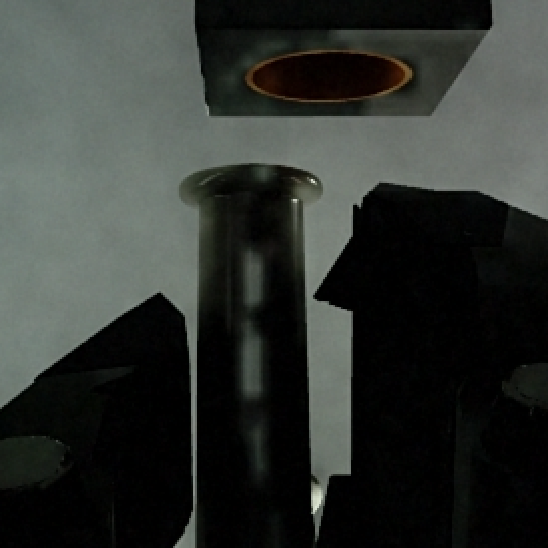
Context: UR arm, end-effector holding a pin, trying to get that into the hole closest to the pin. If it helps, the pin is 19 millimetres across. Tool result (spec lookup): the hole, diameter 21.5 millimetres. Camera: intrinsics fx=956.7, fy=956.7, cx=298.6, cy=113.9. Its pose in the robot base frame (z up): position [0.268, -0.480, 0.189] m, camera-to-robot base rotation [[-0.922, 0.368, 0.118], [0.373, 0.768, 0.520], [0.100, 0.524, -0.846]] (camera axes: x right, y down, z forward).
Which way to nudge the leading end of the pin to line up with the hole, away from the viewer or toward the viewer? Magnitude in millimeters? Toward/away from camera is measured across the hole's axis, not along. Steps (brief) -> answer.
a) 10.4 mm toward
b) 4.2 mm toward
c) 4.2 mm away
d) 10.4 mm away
Leading end at (250, 181), hole at (328, 78)
Gap along the axis ≈ 15.4 mm
Pushed straight in, it lands at (250, 70)
Its miss has a component of 9.5 px toward the viewer
Scale that way ≈ 2.28 px/mm
Offset = 9.5 / 2.28 = 4.2 mm
Answer: c

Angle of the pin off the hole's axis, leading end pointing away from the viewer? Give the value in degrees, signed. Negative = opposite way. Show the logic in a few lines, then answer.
If it were straight, the pin would be seen about 78° from end-on
It's seen about 75° from end-on
Its rear end leans 78 - 75 = 3° toward the viewer, so its leading end points away from the viewer
Answer: +3

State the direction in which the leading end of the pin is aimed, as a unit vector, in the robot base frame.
[-0.28, -0.56, -0.78]

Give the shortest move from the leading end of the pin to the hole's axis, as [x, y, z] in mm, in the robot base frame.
[-9.1, 6.9, -1.9]

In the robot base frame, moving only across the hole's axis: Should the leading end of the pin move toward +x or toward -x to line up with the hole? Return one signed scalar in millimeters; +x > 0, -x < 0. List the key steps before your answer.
Move to the right ≈ 10.8 mm, along [-0.93, 0.37, 0.09]
Move away from the viewer ≈ 4.2 mm, along [0.22, 0.71, -0.67]
x: 10.8 × -0.93 + 4.2 × 0.22 = -9.1 mm
Answer: -9.1

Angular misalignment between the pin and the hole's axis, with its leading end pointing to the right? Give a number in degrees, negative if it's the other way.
-1
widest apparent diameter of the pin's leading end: 145 px
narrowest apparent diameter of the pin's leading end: 39 px
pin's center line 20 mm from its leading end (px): (252, 336)
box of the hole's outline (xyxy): [251, 52, 404, 100]
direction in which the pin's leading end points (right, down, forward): [-0.03, -0.94, 0.33]
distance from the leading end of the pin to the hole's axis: 11.6 mm
